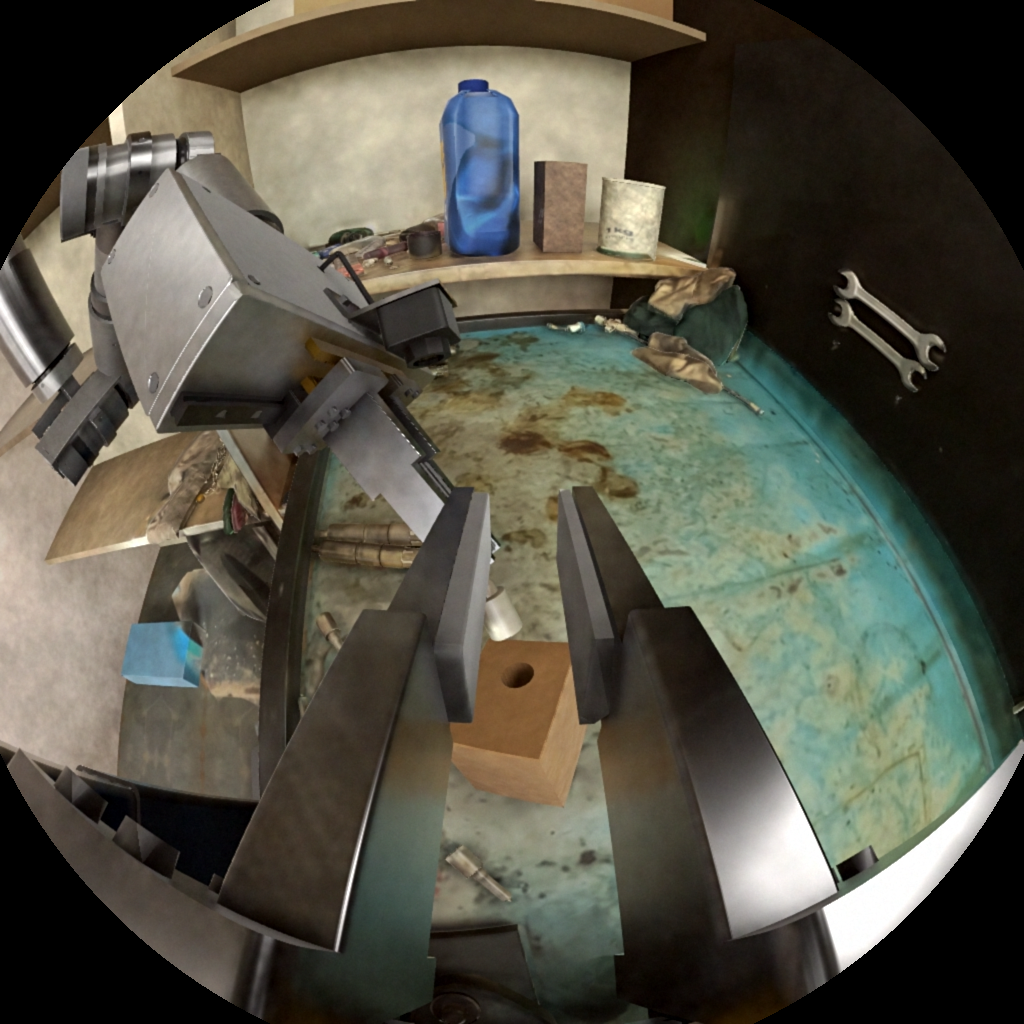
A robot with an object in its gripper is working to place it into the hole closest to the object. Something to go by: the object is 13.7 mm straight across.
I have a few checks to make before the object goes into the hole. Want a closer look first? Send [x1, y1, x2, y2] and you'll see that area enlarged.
[430, 550, 600, 720]
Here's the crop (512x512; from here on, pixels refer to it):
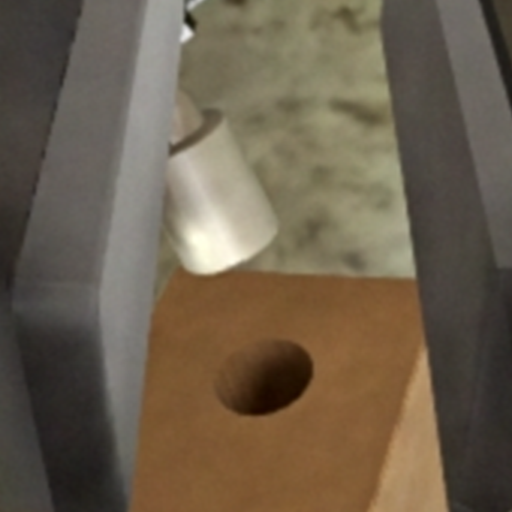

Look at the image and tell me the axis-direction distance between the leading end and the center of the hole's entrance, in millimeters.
25 mm

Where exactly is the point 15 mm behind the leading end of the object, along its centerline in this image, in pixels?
[181, 148]

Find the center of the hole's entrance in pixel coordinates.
[263, 376]

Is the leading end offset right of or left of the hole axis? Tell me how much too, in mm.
right, 3 mm

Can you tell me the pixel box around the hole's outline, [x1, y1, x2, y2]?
[214, 338, 313, 416]

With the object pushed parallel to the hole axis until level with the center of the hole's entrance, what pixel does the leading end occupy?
[280, 365]

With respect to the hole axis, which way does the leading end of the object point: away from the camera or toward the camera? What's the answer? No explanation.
toward

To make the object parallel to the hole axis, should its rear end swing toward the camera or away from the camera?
toward

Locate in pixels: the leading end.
[232, 244]

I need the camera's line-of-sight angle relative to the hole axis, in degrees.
43°

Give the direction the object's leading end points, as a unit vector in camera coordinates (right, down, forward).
[0.42, 0.90, 0.13]
